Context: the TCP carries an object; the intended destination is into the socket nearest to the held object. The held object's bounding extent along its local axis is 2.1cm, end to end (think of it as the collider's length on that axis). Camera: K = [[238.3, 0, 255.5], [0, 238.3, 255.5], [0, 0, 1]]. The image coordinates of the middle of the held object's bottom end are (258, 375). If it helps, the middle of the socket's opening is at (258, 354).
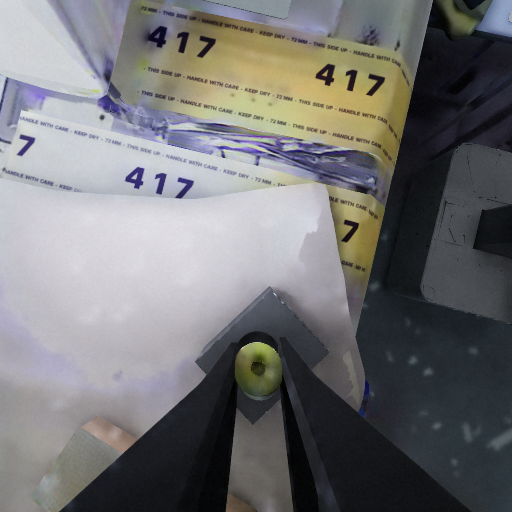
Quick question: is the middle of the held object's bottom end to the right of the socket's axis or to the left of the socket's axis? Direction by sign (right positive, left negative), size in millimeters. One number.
0.4
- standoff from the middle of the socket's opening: 25.8 mm
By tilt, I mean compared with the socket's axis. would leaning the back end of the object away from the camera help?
yes
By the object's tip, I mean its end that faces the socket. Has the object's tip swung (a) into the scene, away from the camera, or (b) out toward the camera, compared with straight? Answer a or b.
a
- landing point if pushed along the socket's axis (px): (258, 353)
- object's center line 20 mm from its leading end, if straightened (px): (258, 400)
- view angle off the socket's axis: 21 degrees
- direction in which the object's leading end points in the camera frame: [0.02, 0.59, 0.81]
